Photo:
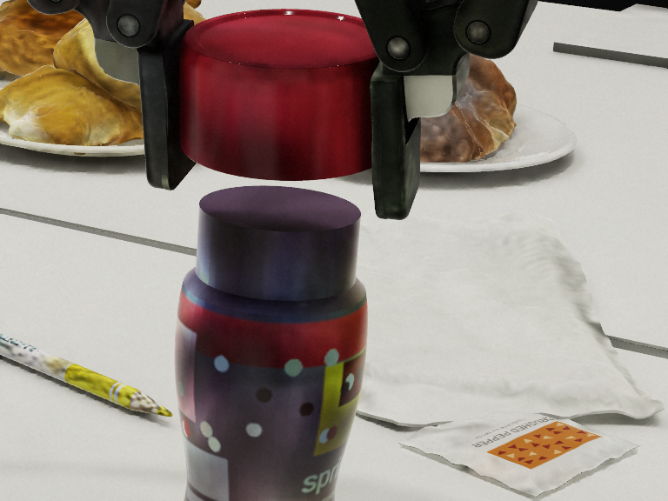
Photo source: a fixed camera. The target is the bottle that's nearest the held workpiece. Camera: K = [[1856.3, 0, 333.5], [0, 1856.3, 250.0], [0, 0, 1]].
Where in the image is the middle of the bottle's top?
(280, 206)
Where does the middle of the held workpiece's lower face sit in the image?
(287, 144)
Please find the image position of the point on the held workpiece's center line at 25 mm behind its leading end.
(289, 45)
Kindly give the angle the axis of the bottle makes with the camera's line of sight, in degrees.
74 degrees
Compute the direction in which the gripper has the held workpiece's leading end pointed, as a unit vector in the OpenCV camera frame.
[-0.03, 0.92, 0.40]
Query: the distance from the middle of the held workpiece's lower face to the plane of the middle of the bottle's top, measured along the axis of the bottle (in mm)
22.0 mm
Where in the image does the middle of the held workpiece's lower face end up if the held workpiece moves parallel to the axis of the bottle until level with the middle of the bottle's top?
(282, 230)
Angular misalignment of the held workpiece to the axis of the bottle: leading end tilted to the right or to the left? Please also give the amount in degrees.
right, 2 degrees
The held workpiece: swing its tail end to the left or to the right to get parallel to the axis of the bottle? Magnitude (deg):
right, 2 degrees
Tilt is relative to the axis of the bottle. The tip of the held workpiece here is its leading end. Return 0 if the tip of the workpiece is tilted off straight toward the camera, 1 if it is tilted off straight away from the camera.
1
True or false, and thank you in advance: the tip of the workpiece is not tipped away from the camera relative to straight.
False
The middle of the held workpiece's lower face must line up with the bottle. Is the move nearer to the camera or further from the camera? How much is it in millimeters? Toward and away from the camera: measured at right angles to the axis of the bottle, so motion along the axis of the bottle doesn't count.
further, 21.1 mm
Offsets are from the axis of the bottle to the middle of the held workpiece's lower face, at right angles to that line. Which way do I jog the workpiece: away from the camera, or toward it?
away
